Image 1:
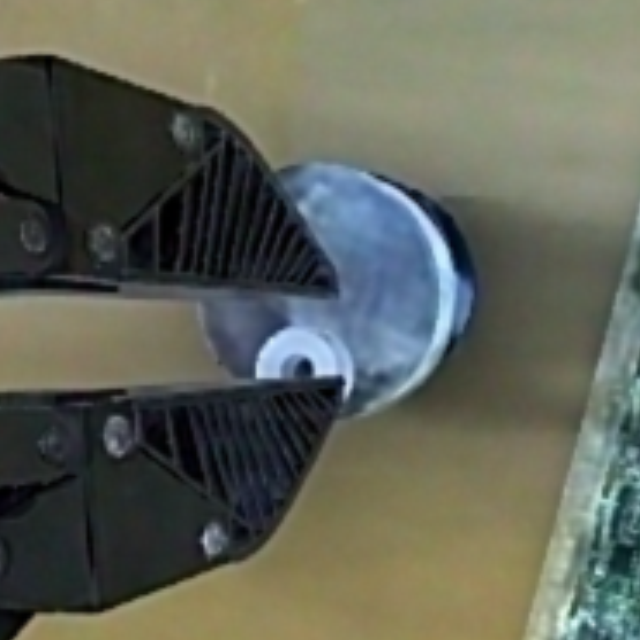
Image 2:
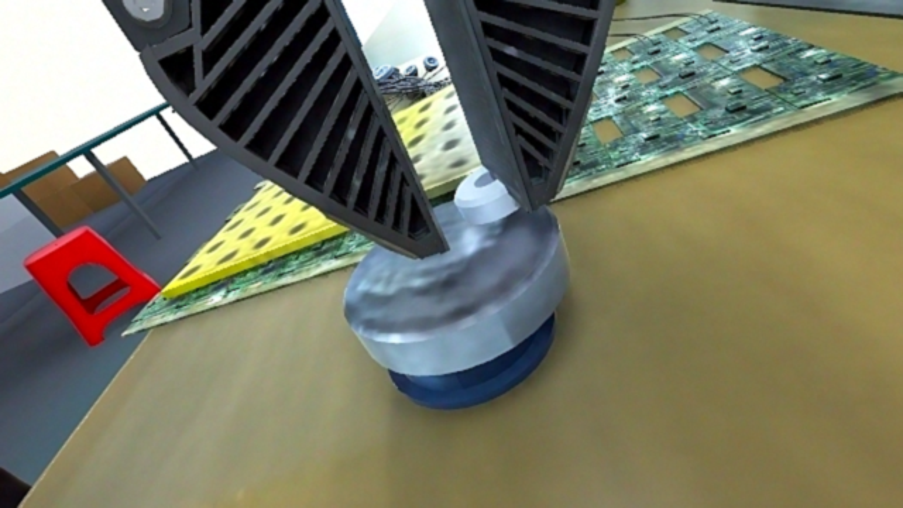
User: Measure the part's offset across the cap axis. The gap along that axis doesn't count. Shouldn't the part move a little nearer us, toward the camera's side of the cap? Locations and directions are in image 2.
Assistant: Yes
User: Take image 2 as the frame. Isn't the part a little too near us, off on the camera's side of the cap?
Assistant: No
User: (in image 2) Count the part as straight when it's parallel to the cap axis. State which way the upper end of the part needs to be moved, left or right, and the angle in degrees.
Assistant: Right, 6 degrees
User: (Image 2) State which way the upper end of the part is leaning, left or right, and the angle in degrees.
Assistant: Left, 6 degrees
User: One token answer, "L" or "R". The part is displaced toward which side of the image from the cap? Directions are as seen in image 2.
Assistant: R
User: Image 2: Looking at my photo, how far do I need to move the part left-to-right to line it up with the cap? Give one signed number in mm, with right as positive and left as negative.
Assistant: -14.4 mm
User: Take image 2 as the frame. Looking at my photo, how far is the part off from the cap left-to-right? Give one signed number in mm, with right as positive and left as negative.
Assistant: +14.4 mm
